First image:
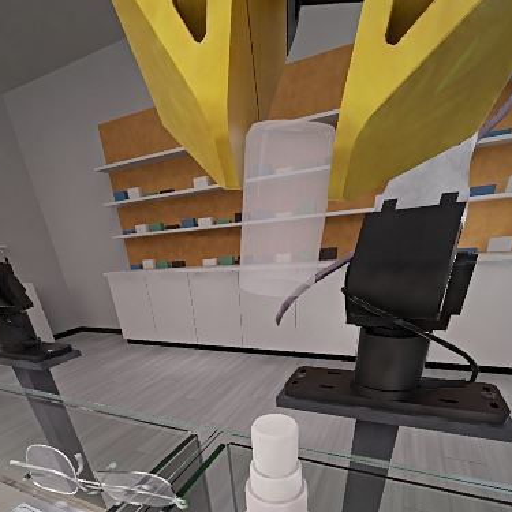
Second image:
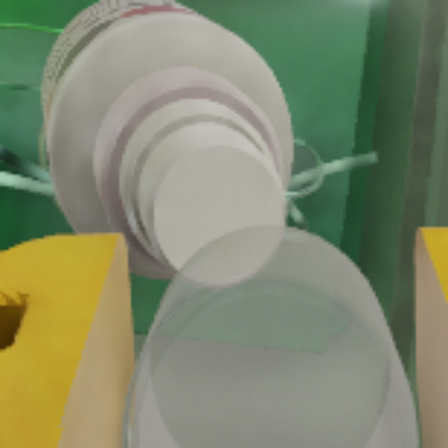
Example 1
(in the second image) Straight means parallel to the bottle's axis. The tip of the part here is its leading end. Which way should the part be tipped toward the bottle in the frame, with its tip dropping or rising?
rising
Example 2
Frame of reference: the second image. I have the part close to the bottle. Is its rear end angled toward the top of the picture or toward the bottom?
Top
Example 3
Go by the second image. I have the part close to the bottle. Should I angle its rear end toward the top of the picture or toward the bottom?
Bottom
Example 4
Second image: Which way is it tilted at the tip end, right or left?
right
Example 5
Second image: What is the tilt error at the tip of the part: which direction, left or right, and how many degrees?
Right, 8°
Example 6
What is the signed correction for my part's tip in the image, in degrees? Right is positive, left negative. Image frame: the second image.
-8°
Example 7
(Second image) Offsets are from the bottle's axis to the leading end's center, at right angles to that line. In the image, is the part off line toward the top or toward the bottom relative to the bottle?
Toward the bottom
